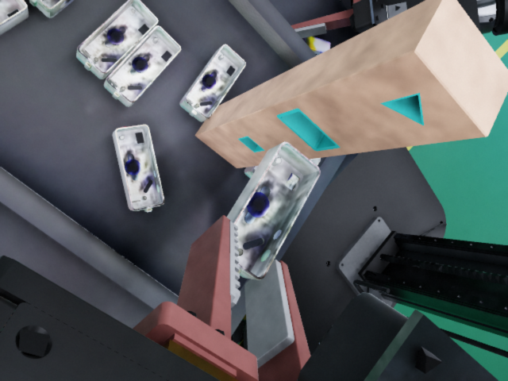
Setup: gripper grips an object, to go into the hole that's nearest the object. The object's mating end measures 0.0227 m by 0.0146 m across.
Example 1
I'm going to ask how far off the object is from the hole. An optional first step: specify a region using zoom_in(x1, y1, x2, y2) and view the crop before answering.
zoom_in(160, 40, 400, 280)
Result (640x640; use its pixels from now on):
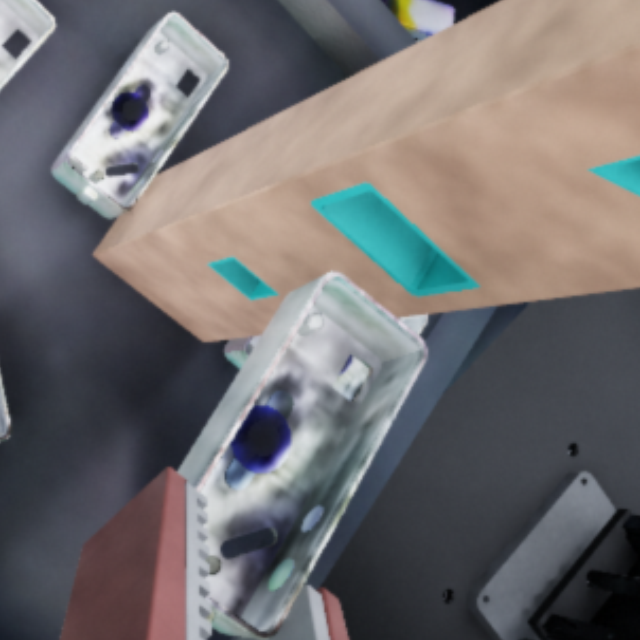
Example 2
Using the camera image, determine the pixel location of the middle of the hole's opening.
(392, 243)
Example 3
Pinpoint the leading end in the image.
(364, 310)
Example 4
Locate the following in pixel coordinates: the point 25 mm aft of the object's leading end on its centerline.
(294, 430)
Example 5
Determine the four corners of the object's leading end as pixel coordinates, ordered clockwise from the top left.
(300, 284), (340, 264), (431, 337), (386, 353)
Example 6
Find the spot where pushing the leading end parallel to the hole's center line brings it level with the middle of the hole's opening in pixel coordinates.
(420, 217)
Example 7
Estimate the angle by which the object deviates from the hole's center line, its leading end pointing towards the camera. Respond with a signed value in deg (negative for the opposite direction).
-5
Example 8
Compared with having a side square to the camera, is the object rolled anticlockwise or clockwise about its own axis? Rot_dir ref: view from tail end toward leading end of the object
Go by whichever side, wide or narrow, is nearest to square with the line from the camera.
Clockwise
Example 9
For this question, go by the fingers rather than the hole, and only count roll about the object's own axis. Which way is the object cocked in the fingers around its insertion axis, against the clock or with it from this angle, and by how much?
Against the clock, 7°
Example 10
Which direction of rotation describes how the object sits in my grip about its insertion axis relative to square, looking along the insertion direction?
Counterclockwise
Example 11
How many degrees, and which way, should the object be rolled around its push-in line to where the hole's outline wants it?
7° clockwise.
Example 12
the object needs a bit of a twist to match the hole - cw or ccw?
cw
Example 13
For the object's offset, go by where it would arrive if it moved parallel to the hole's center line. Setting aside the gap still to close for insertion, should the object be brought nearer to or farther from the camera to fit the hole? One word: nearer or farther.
farther
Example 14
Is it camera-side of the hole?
Yes.
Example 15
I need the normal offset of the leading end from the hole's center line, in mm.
14.2
